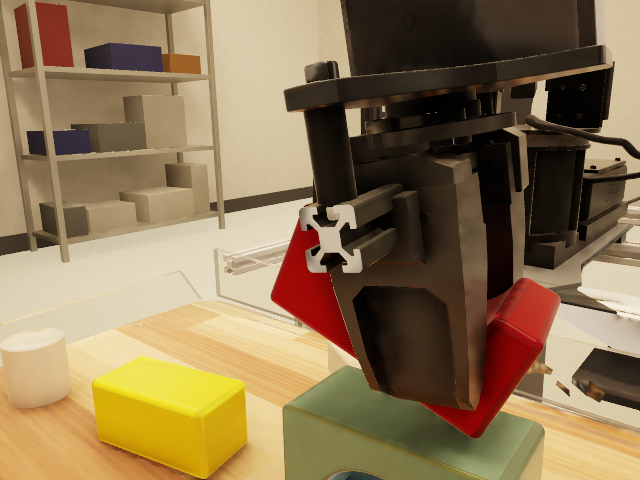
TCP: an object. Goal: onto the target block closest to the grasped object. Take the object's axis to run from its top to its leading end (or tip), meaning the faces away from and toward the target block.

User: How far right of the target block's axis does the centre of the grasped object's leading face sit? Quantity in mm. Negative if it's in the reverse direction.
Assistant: -5.2
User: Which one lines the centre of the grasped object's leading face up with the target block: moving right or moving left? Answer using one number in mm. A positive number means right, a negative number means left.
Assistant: 5.2
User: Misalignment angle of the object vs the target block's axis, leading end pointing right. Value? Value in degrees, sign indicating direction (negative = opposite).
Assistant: -22
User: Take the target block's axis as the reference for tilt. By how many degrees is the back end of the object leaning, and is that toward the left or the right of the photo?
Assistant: 22°, toward the right.
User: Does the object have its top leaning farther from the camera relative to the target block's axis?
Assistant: no
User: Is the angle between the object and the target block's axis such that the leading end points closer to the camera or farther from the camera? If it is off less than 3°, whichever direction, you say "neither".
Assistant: farther
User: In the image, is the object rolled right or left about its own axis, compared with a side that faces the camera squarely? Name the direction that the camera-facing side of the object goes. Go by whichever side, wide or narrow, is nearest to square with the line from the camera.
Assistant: left
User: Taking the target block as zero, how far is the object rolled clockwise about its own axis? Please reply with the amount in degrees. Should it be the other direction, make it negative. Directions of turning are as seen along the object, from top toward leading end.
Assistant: -7
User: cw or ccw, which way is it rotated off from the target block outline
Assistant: ccw
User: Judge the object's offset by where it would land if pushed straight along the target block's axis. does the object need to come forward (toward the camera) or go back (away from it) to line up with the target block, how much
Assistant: forward, 4.7 mm
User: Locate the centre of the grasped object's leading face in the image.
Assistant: (387, 341)
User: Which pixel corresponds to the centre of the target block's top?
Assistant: (407, 412)
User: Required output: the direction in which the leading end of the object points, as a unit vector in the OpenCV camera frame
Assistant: [-0.32, 0.83, 0.45]
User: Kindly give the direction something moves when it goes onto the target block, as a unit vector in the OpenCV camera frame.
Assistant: [0.03, 0.97, 0.22]
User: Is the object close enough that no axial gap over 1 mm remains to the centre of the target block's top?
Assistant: no
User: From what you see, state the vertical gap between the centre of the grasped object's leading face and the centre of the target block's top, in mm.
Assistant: 17.2 mm
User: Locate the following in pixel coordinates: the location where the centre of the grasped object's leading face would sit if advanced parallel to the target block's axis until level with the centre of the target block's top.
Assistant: (387, 402)
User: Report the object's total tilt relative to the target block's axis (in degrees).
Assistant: 26°
